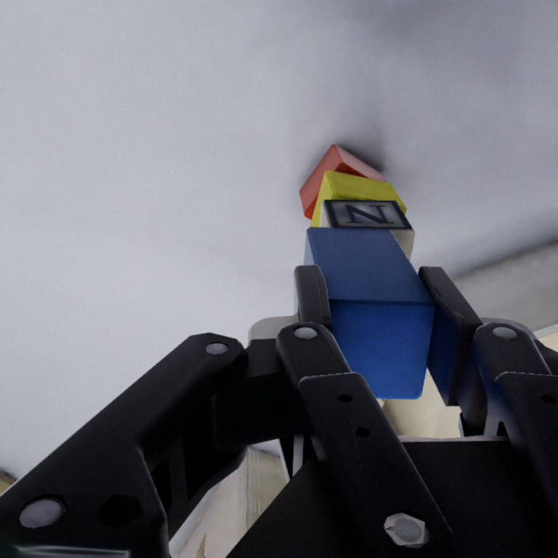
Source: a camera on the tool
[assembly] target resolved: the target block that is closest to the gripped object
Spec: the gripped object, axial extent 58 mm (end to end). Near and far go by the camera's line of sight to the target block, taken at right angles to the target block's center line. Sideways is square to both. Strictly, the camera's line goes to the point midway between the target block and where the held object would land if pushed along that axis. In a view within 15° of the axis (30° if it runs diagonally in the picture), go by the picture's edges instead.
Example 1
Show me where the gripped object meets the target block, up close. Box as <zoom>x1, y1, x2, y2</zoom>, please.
<zoom>200, 150, 480, 430</zoom>
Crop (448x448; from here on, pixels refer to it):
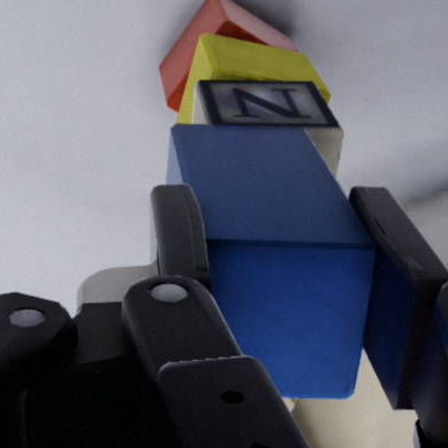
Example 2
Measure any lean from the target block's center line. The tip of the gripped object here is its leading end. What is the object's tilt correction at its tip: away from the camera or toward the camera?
The tip needs 5° toward the camera.
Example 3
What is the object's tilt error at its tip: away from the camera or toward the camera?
The tip is off by 5° away from the camera.
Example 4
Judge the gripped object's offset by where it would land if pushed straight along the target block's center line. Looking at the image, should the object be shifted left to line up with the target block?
No
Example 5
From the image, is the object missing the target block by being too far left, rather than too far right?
Yes
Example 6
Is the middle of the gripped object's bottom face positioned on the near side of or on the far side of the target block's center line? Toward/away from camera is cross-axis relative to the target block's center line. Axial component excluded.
near side
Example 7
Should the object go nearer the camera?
No
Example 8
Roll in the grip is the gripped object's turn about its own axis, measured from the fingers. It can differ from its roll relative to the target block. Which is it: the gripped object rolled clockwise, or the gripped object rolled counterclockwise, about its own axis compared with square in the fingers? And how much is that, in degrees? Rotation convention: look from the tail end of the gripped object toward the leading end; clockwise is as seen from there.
2 degrees clockwise
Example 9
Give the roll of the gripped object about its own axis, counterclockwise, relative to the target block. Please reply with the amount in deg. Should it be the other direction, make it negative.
-1
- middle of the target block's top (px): (270, 188)
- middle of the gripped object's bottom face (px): (232, 188)
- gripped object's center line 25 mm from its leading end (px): (249, 237)
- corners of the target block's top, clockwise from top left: (209, 125), (346, 128), (326, 246), (198, 245)
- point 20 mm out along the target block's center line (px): (288, 233)
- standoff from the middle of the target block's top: 4 mm
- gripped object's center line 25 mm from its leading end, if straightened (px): (251, 247)
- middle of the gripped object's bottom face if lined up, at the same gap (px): (273, 197)
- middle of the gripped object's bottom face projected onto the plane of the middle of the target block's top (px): (229, 179)
